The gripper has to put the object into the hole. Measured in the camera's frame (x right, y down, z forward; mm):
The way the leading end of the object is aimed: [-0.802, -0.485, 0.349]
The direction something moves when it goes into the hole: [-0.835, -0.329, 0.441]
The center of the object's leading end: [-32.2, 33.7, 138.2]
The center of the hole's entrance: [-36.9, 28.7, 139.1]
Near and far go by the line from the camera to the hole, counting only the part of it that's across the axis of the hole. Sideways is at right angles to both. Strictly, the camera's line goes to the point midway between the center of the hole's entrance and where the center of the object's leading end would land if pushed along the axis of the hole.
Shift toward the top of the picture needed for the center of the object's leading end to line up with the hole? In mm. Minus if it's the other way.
2
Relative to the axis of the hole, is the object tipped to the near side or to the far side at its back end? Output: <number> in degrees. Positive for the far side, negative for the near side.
8.2
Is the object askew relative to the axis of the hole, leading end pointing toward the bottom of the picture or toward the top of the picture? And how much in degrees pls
up, 6.6°
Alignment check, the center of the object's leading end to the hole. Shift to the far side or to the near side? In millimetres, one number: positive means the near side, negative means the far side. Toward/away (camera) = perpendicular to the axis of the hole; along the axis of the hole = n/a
3
